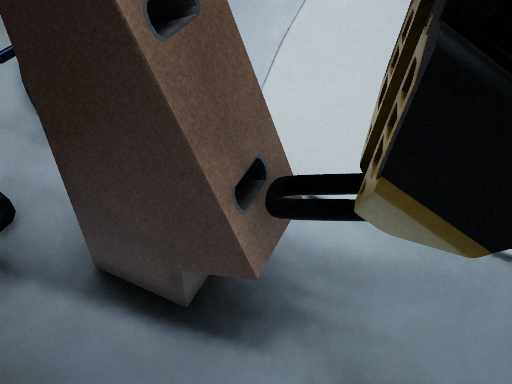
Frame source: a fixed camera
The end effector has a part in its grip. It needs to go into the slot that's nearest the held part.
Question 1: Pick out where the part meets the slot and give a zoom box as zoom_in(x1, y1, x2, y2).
zoom_in(230, 140, 400, 310)
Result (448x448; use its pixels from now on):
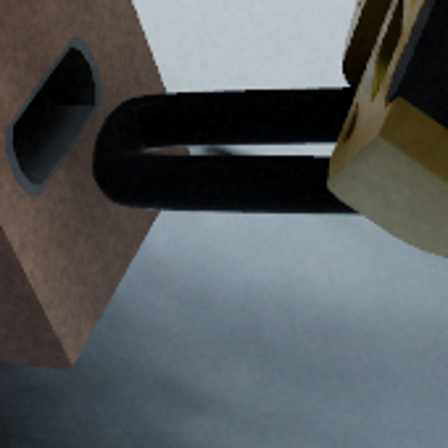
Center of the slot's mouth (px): (56, 114)
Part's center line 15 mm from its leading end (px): (201, 150)
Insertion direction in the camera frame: [-0.84, -0.01, 0.55]
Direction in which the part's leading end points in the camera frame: [-0.96, 0.01, 0.29]
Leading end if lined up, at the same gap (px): (81, 114)
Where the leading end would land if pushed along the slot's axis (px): (71, 150)
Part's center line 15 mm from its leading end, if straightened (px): (190, 152)

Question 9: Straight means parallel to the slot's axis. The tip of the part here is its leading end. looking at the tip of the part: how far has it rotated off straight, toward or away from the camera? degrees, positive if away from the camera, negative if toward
-16°

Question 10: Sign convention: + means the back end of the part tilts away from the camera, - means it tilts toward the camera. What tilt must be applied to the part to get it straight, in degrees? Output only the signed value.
-16

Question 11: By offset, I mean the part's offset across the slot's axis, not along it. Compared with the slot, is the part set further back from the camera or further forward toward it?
Further back

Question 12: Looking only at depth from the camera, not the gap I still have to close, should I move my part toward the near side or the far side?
Toward the near side.
